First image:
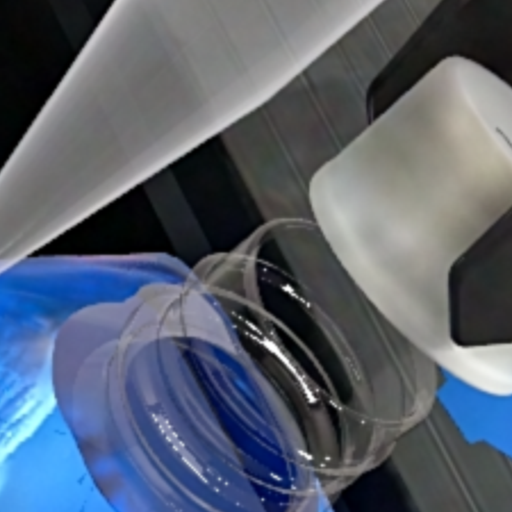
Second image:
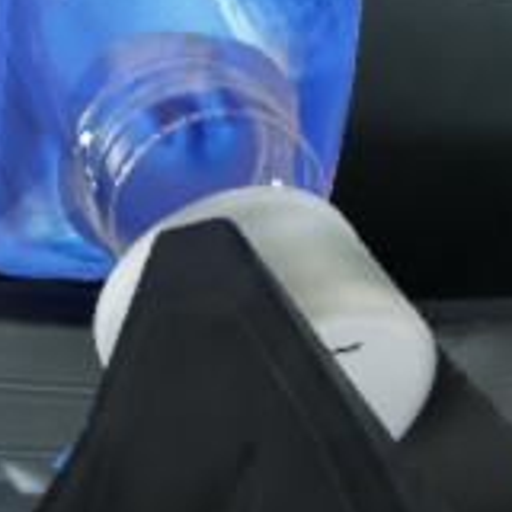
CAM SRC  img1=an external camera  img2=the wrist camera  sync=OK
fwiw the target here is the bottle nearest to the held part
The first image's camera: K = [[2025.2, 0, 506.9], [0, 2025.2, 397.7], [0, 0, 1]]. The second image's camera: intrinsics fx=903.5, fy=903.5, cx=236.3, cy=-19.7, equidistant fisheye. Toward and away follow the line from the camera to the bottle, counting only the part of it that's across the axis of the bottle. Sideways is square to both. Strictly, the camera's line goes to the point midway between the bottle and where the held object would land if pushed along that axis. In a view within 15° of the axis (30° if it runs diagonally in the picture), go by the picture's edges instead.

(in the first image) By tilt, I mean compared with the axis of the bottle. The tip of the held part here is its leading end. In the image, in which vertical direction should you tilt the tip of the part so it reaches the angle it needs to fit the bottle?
Up
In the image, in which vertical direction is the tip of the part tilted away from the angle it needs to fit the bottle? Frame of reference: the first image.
Down
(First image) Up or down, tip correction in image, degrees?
Up 4°
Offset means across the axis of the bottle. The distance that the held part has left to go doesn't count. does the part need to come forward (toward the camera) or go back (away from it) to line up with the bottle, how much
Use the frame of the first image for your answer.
forward, 11.5 mm
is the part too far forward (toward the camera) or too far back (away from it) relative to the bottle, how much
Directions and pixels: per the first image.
too far back, 11.5 mm
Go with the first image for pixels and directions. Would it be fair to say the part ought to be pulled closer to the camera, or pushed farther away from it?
pulled
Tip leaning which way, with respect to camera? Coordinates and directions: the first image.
Toward the camera.
